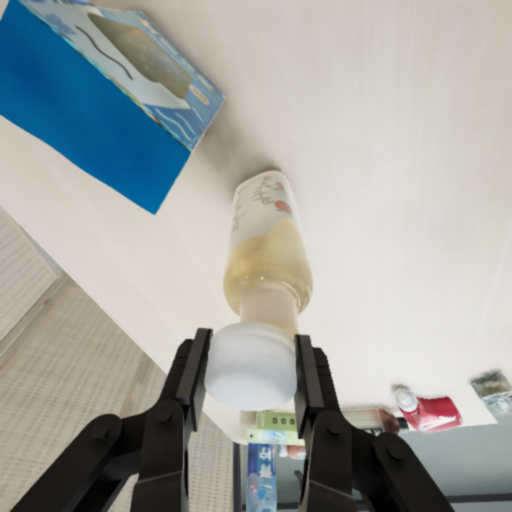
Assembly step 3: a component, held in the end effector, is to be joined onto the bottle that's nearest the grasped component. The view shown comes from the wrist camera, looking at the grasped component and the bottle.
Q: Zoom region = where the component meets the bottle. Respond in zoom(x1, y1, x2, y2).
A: zoom(140, 230, 350, 440)
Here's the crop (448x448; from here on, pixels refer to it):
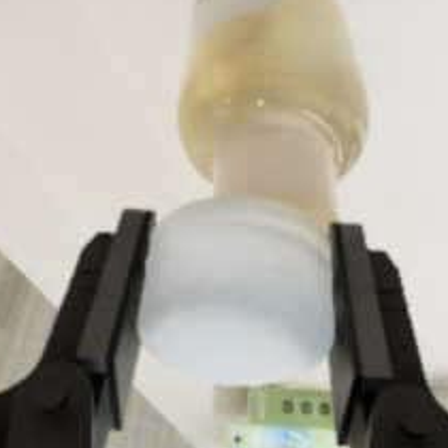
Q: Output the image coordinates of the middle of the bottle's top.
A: (275, 234)
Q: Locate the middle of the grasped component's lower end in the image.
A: (239, 252)
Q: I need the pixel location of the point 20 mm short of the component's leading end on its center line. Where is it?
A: (235, 342)
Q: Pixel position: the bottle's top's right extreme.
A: (342, 235)
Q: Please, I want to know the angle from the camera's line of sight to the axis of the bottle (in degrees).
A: 55°
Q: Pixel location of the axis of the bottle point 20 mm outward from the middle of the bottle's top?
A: (276, 306)
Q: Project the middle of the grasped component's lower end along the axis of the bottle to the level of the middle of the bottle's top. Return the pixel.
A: (241, 193)
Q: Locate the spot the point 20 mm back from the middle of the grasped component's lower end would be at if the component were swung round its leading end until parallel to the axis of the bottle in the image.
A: (236, 341)
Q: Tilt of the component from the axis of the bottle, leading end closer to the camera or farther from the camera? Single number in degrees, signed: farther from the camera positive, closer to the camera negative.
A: 0
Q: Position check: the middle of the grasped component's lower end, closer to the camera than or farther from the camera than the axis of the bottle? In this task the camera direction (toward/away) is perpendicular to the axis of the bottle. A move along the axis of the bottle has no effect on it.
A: Closer
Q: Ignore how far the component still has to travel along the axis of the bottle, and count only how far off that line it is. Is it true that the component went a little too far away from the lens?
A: No
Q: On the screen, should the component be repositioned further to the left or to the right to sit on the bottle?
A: It should be repositioned further to the right.
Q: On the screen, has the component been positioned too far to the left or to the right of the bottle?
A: It has been positioned too far to the left.
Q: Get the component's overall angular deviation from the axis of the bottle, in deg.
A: 1°
